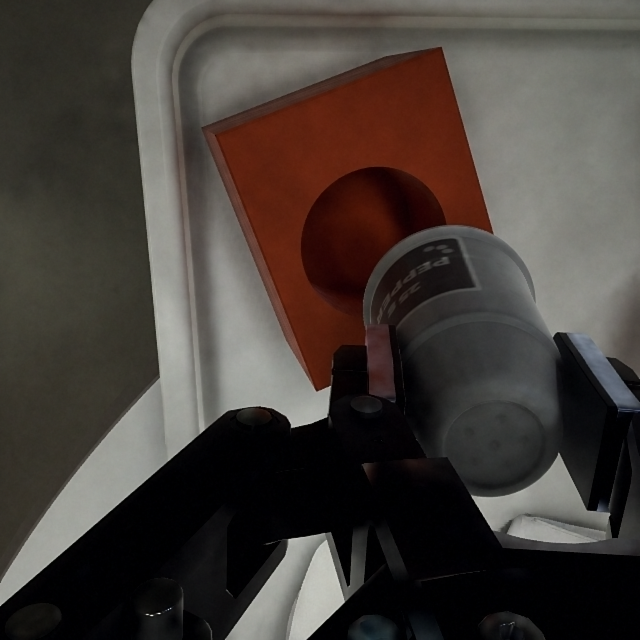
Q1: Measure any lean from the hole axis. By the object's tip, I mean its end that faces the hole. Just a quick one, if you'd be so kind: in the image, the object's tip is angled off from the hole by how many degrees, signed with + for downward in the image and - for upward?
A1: -6°

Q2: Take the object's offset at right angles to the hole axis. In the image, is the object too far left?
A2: No

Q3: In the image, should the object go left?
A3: Yes

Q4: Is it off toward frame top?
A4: No

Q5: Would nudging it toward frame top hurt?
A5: No

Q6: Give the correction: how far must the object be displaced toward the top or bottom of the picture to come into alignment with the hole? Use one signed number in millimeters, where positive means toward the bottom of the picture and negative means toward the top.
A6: -11 mm

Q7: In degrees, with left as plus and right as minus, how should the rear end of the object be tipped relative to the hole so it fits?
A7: -15°

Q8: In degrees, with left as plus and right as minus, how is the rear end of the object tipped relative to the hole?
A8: +15°

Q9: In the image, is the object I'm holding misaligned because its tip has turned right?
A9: Yes
